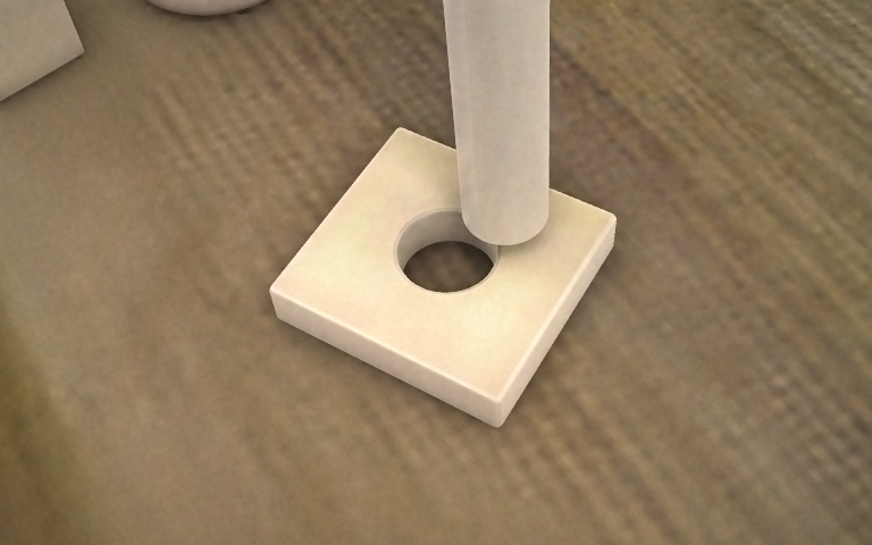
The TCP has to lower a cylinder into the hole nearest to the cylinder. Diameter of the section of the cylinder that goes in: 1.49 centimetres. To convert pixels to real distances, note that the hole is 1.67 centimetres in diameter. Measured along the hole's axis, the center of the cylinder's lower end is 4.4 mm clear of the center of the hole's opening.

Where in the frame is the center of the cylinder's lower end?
(505, 212)
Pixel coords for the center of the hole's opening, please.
(447, 249)
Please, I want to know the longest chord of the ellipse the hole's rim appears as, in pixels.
100 px
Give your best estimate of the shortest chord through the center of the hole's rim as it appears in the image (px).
80 px
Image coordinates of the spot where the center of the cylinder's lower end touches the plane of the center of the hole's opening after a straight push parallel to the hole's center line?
(505, 227)
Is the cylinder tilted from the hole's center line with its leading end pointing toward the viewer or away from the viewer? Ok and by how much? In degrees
toward, 1.4°
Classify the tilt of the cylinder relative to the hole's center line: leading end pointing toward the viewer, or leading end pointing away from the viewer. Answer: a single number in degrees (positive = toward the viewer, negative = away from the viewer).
1.4
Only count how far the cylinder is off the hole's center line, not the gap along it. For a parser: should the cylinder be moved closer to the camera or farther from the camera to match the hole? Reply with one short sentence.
It should be moved closer to the camera.
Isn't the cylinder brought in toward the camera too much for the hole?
No
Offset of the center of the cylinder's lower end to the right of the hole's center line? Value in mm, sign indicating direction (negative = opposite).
10.2
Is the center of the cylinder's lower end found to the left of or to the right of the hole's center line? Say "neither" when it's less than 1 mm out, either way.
right
